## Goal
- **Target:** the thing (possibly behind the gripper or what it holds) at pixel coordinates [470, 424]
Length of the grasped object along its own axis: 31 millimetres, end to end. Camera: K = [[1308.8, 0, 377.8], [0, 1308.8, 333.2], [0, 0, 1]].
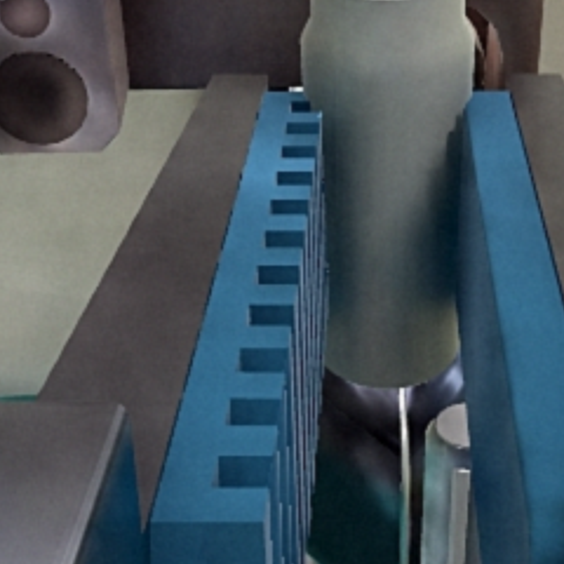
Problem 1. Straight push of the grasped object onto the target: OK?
Not yet. Swing the grasped object's rear end 6° farther from the camera, pivoting on its leading end. Shift the grasped object 6.9 mm right and 4.9 mm farther from the camera. Then guide it straight on.
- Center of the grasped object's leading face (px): (387, 343)
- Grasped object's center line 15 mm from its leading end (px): (387, 178)
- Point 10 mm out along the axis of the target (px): (476, 326)
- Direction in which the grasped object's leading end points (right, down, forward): [0.00, 0.76, 0.65]
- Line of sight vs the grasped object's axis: 49°

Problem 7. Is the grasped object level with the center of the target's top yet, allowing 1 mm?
No
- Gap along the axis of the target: 11.5 mm
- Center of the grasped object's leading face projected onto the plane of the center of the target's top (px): (385, 459)
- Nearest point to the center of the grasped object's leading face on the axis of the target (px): (477, 311)
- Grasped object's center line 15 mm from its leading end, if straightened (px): (389, 167)
